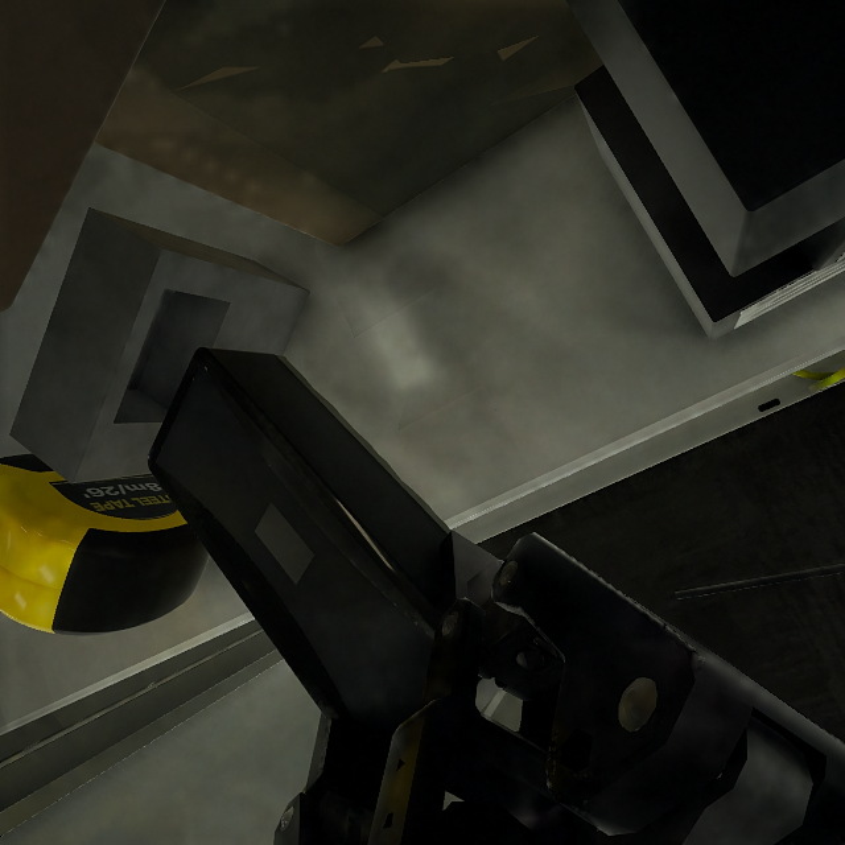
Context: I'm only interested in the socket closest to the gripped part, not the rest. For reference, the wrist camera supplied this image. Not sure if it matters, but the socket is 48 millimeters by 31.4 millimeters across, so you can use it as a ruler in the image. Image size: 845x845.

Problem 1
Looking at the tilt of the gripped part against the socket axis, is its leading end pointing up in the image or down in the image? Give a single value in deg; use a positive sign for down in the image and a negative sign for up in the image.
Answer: -13

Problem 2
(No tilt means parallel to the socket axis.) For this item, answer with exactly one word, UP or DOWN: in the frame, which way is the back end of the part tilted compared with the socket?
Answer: DOWN

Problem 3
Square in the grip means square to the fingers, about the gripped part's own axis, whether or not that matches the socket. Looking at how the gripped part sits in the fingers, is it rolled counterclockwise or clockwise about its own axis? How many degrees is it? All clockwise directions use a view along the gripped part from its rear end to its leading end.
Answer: counterclockwise, 8°

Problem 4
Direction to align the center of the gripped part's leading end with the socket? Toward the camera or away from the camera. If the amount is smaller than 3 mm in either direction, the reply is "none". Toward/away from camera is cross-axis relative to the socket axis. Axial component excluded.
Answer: none

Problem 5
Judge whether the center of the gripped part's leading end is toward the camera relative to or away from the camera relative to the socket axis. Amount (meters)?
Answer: toward, 0.001 m

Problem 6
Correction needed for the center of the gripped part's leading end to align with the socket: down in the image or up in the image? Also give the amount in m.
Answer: up, 0.005 m

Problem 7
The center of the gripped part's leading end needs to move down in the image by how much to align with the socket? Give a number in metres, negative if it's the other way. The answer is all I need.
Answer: -0.005

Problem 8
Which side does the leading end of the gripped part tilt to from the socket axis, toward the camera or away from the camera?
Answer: away

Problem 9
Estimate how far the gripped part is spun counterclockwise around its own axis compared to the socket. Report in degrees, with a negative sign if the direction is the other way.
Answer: 6

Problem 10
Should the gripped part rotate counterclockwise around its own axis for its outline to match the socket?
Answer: no
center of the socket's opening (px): (174, 360)
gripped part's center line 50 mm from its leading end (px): (298, 508)
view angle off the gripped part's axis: 50°
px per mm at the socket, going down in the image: 3.0
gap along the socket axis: 0.023 m
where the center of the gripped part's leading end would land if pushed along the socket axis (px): (162, 372)
